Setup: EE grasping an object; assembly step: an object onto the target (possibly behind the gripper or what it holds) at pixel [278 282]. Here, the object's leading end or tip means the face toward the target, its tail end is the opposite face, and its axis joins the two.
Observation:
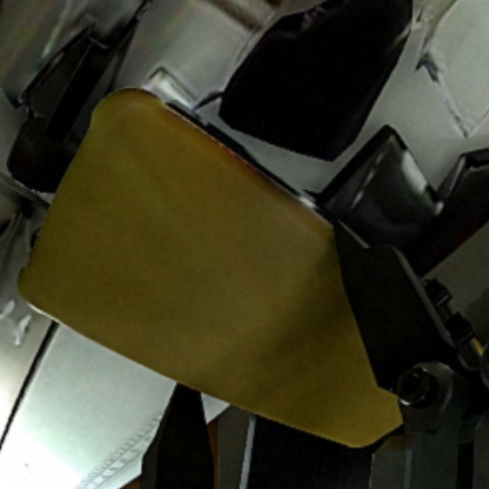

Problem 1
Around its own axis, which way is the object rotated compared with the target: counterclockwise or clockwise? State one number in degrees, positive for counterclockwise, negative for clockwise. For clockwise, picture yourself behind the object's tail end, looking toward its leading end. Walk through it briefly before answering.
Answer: Across its leading end, its midline runs from (218, 382) to (365, 246)
Matched to the target, that would run from (218, 382) to (365, 245)
So it's rolled about 0°
Answer: 0
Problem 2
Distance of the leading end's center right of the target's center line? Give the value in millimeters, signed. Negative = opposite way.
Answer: -0.9
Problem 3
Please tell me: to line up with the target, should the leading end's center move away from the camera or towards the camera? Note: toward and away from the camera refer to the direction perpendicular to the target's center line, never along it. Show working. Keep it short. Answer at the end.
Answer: Leading end at (283, 324), target at (278, 282)
Gap along the axis ≈ 32.3 mm
Pushed straight on, it lands at (273, 269)
Its miss has a component of 13.4 px towards the camera
Scale that way ≈ 1.94 px/mm
Offset = 13.4 / 1.94 = 6.9 mm
Answer: away
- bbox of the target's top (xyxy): [67, 92, 445, 388]
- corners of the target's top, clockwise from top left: (158, 92), (445, 308), (345, 388), (67, 246)
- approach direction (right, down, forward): [-0.08, -0.55, 0.83]
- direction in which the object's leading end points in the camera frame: [-0.07, -0.55, 0.83]
